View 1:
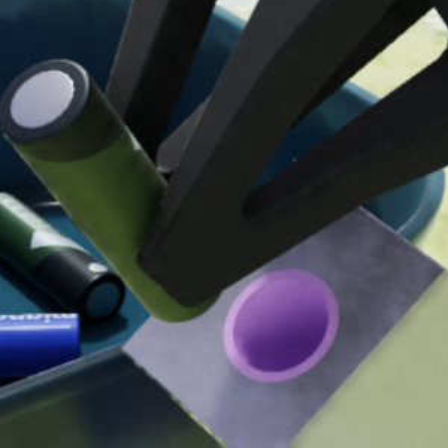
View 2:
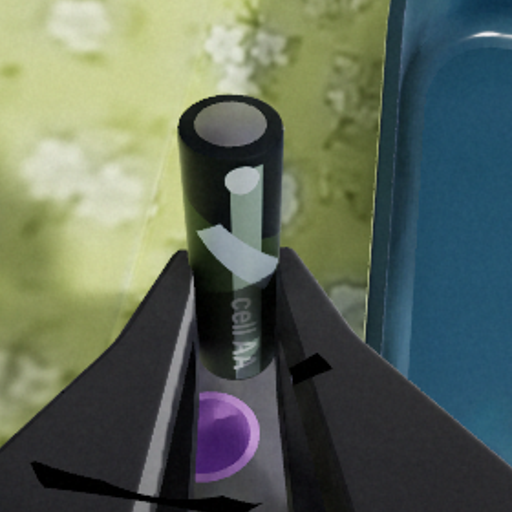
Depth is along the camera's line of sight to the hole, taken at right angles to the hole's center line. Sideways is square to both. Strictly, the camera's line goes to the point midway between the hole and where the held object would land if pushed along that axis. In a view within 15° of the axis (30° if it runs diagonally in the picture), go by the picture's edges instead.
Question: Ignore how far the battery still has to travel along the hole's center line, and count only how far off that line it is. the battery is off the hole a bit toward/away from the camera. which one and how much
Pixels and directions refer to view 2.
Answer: away, 5.2 mm
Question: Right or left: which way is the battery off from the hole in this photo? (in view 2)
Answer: It's off to the right.
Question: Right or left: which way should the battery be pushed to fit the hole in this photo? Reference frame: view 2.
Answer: It should be pushed to the left.
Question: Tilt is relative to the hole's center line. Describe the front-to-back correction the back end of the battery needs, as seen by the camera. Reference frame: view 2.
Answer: Leaning away from the camera
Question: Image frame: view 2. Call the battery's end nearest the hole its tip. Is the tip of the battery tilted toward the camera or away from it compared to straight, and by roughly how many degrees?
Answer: Away from the camera, 4°
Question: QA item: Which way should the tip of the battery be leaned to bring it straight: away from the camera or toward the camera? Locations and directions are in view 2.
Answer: The tip should be leaned 4° toward the camera.
